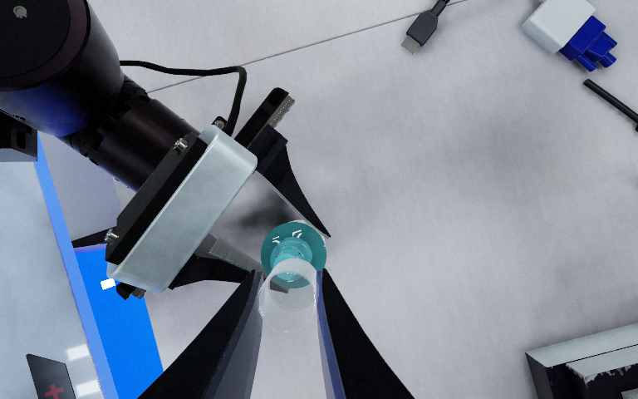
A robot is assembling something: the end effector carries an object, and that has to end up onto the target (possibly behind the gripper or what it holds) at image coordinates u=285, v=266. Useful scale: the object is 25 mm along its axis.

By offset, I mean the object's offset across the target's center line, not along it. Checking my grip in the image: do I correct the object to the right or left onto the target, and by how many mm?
Left, 9 mm
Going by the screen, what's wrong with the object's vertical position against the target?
It's high
